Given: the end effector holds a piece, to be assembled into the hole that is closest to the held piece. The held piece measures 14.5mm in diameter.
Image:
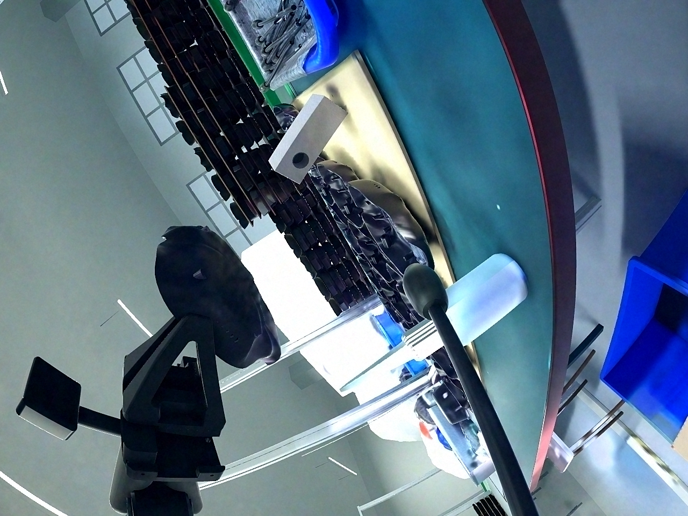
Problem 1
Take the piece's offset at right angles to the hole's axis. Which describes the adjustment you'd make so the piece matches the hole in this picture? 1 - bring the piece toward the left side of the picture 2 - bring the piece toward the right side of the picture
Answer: 1
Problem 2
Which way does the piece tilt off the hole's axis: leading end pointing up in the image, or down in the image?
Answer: Down
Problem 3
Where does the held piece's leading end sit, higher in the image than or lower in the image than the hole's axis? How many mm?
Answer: Higher, 1.5 mm
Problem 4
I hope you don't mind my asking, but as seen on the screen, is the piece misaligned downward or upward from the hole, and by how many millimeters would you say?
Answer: Upward, 1.5 mm
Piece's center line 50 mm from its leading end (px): (454, 354)
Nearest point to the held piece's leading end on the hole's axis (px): (410, 277)
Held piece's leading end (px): (415, 273)
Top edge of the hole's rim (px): (300, 152)
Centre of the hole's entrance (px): (300, 160)
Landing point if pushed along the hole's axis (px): (303, 158)
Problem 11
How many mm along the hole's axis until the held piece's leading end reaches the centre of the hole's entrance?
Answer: Hard to tell from this far: roughly 159 to 188 mm. A closer look would help.
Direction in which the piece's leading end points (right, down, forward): [-0.03, -0.42, 0.91]
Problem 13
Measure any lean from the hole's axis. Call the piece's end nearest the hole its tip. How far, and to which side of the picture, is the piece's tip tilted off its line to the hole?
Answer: 19° to the right
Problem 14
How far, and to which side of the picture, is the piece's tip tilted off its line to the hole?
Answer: 19° to the right
